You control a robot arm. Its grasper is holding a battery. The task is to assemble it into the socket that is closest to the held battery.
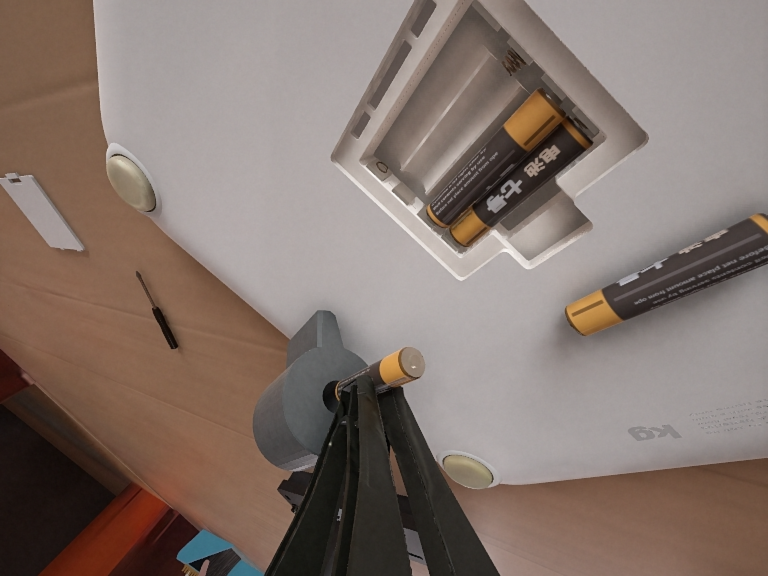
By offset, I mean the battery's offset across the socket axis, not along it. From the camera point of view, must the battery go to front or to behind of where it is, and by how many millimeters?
To front, 3 mm
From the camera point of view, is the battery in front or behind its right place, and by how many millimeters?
Behind, 3 mm
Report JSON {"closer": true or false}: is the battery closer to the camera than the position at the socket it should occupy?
{"closer": false}
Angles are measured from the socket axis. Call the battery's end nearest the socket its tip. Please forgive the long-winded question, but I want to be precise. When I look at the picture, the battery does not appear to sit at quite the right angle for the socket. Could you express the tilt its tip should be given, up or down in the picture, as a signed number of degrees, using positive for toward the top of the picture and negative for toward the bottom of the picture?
-3°
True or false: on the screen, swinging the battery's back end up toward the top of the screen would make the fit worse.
False
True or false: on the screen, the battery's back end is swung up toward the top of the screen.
False
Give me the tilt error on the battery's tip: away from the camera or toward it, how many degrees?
Away from the camera, 3°
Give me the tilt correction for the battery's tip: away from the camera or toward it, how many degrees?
Toward the camera, 3°
